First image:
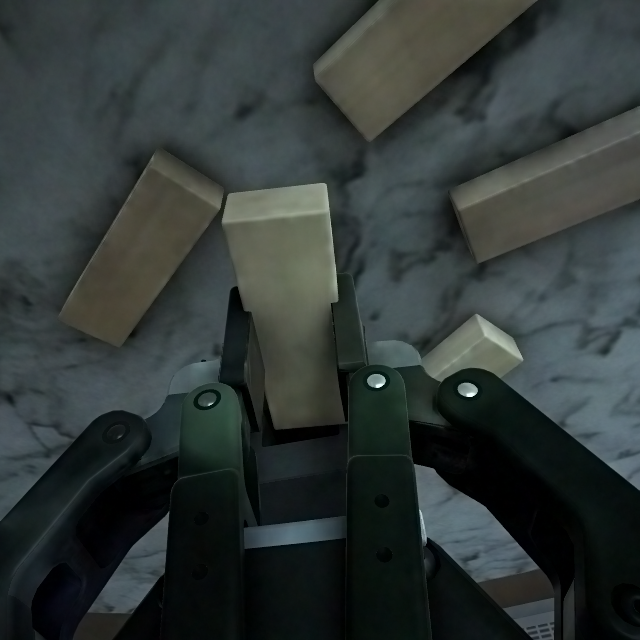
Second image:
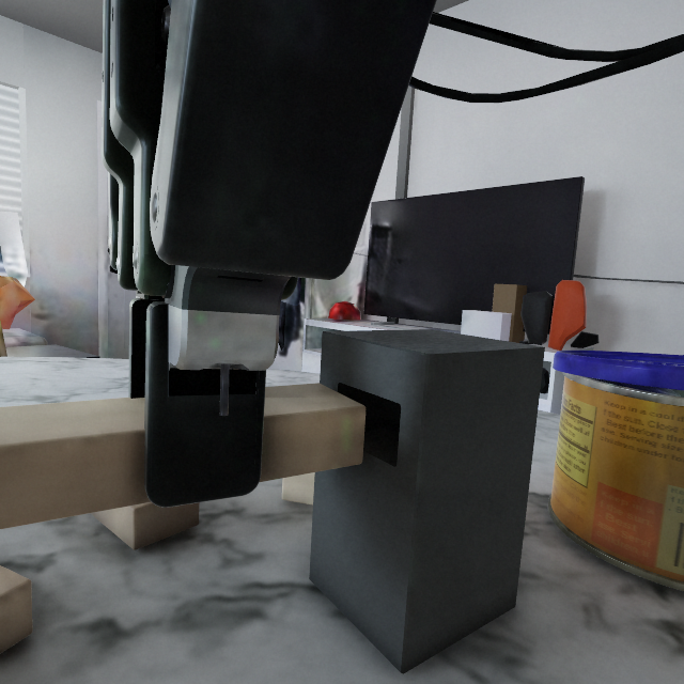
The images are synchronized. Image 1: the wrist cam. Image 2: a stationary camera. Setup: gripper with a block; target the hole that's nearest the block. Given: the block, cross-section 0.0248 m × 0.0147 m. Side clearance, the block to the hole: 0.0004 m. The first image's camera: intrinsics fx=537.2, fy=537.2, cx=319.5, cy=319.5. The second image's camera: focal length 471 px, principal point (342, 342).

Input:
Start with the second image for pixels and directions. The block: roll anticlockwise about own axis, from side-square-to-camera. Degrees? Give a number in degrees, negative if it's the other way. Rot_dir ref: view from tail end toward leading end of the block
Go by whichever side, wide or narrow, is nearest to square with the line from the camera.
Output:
-21

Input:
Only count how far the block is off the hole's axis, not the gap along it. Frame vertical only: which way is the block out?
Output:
Toward the top

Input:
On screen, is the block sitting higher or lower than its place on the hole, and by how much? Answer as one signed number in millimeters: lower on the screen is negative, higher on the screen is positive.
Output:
+1.4 mm

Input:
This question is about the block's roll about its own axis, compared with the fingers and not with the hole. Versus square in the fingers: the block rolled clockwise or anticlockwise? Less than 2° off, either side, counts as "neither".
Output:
neither

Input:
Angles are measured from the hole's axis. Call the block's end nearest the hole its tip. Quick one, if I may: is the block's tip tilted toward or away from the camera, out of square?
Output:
Toward

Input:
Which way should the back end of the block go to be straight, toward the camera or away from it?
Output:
Toward the camera, by 6°.

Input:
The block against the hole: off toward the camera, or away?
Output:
away

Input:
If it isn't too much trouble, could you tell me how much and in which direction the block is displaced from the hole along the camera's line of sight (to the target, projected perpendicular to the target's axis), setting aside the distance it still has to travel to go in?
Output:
5.1 mm away from the camera

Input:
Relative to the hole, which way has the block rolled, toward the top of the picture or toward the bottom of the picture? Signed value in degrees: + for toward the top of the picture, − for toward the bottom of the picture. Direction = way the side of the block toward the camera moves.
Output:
-1

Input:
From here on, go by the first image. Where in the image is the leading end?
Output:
(312, 410)

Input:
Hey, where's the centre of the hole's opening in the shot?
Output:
(300, 421)

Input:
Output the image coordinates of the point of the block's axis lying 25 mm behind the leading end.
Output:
(302, 354)

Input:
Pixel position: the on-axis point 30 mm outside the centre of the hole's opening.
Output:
(276, 358)

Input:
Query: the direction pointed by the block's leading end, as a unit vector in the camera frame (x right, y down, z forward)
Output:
[0.11, 0.76, 0.64]

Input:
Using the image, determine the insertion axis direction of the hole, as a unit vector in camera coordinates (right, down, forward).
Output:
[0.21, 0.74, 0.64]

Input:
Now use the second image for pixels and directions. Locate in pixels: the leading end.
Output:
(340, 420)

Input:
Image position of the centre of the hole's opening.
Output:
(365, 421)

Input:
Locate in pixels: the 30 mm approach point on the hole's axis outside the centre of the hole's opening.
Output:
(258, 438)

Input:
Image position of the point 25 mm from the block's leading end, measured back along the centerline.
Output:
(248, 431)

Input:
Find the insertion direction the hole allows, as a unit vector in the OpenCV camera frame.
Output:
[0.81, -0.03, 0.59]

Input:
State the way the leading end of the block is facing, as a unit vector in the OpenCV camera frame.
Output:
[0.87, -0.02, 0.50]

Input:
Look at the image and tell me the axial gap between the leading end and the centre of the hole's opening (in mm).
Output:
4.1

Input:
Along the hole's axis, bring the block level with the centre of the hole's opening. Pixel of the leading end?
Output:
(352, 418)

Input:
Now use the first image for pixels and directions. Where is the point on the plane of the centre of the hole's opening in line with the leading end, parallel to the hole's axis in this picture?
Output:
(315, 417)

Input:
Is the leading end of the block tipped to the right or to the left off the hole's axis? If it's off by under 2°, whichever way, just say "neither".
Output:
left

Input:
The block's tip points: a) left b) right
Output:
a
